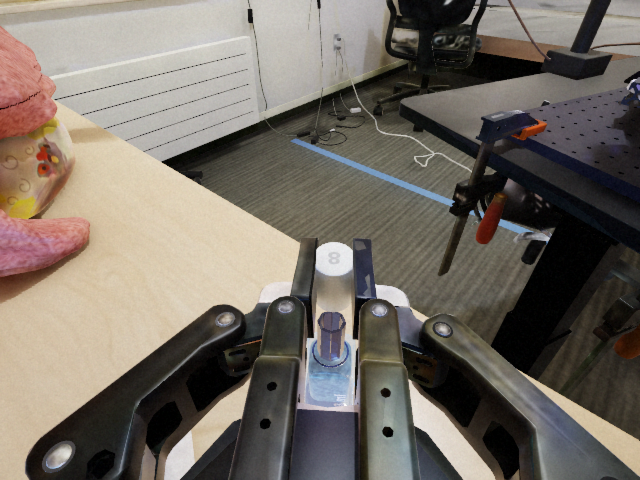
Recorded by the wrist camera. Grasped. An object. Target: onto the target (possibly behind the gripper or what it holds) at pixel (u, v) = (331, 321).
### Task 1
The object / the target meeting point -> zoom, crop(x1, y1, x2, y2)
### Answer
crop(260, 220, 410, 370)
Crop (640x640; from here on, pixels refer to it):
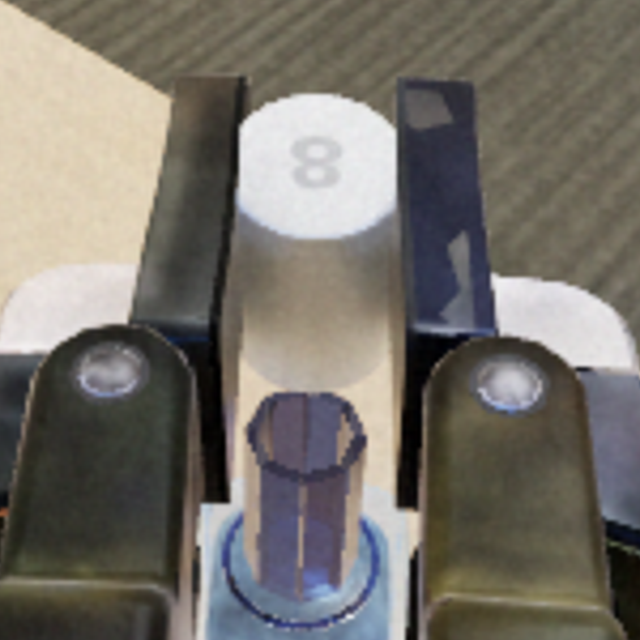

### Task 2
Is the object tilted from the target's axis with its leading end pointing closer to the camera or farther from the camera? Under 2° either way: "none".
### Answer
farther

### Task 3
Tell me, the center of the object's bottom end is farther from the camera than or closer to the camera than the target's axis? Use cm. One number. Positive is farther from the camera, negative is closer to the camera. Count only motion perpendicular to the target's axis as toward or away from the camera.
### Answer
0.33

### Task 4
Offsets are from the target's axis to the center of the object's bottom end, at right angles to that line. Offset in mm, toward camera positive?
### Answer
-3.3 mm
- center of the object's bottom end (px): [313, 319]
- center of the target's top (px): [305, 432]
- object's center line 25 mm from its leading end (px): [316, 178]
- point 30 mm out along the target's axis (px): [312, 245]
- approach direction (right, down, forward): [0.00, 0.76, 0.65]
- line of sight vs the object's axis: 31°
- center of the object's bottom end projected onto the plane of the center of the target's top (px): [309, 409]
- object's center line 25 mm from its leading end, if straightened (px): [320, 145]
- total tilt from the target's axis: 10°
